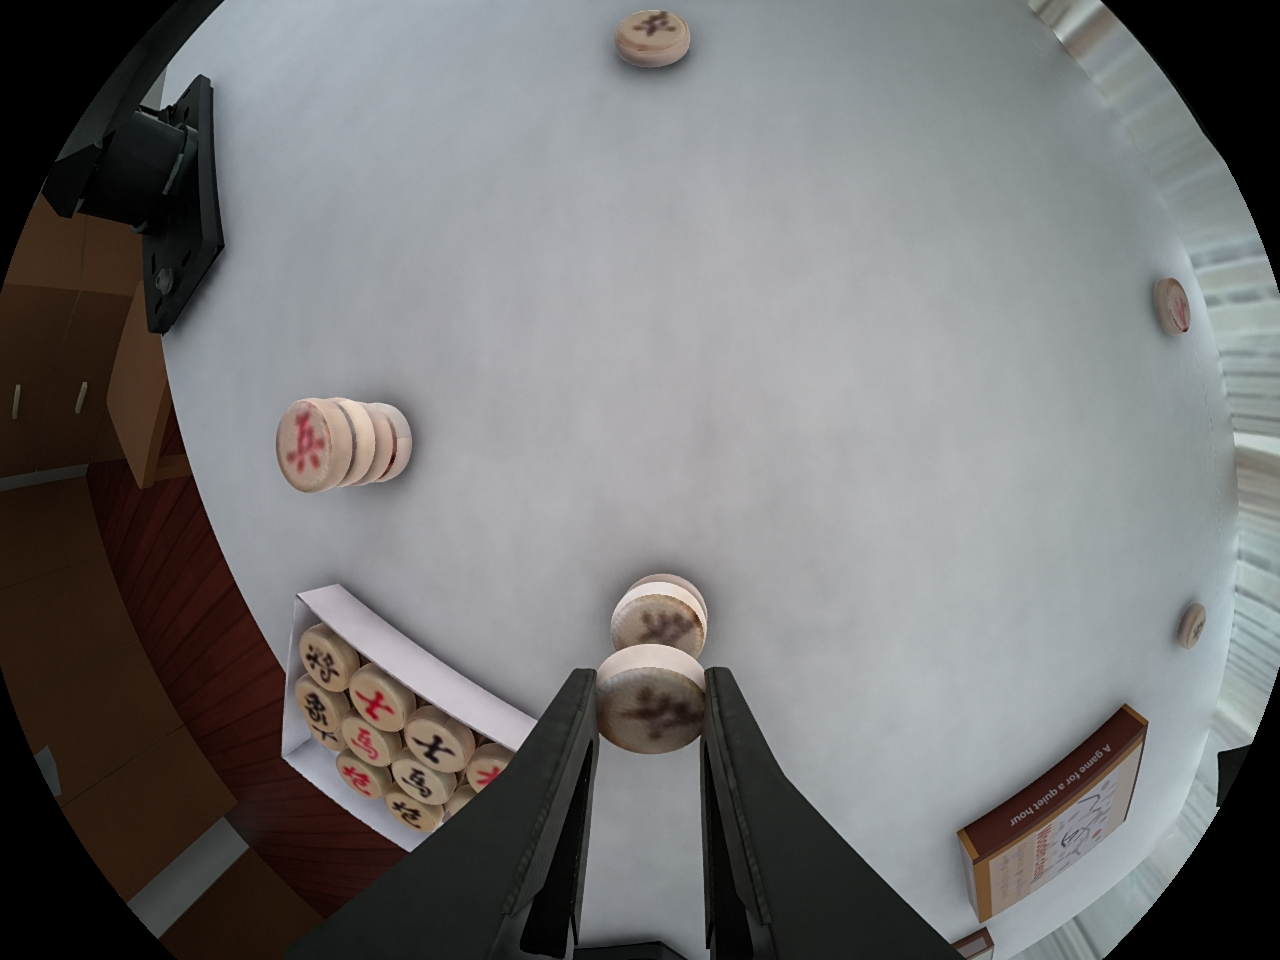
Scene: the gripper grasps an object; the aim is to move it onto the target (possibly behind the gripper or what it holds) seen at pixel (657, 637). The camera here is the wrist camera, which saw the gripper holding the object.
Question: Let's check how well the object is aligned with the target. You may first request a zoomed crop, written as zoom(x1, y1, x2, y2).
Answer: zoom(540, 550, 760, 770)
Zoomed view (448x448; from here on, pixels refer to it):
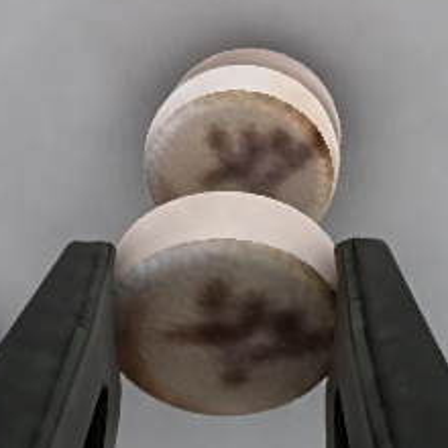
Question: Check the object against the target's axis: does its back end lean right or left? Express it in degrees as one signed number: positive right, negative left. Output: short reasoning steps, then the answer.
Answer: Leading end at (226, 281)
10 mm back along its center line: (223, 338)
If it were straight, that would be at (218, 333)
The difference has a component of 6.1 px right
At about 9.78 px/mm, that's 6.1 / 9.78 = 0.6 mm
Its back end leans asin(0.6 / 10) = 3° that way, so its leading end points left
Answer: 3
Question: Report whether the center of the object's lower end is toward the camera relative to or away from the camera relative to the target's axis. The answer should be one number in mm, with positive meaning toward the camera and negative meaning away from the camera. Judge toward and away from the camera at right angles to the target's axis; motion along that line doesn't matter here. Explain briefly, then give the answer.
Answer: Leading end at (226, 281), target at (238, 177)
Gap along the axis ≈ 22.7 mm
Pushed straight on, it lands at (240, 189)
Its miss has a component of 10.9 px away from the camera
Scale that way ≈ 6.53 px/mm
Offset = 10.9 / 6.53 = 1.7 mm
Answer: -1.7
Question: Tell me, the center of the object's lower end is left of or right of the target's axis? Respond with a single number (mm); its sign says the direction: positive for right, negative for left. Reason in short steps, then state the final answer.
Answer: Leading end at (226, 281), target at (238, 177)
Gap along the axis ≈ 22.7 mm
Pushed straight on, it lands at (240, 189)
Its miss has a component of 3.3 px right
Scale that way ≈ 7.52 px/mm
Offset = 3.3 / 7.52 = 0.4 mm
Answer: 0.4
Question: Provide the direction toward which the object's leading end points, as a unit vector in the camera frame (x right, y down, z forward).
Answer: [0.05, -0.20, 0.98]
